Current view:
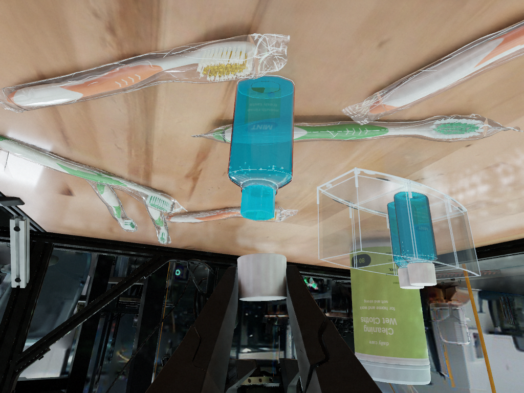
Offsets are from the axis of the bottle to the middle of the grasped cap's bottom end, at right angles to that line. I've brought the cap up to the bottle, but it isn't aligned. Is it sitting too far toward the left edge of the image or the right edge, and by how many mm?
The right edge, 3.4 mm

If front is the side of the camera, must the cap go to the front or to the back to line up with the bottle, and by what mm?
To the back, 7.3 mm.

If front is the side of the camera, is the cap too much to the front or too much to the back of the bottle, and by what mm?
Too much to the front, 7.3 mm.

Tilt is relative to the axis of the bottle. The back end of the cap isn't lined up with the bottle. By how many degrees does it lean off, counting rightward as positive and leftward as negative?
+5°
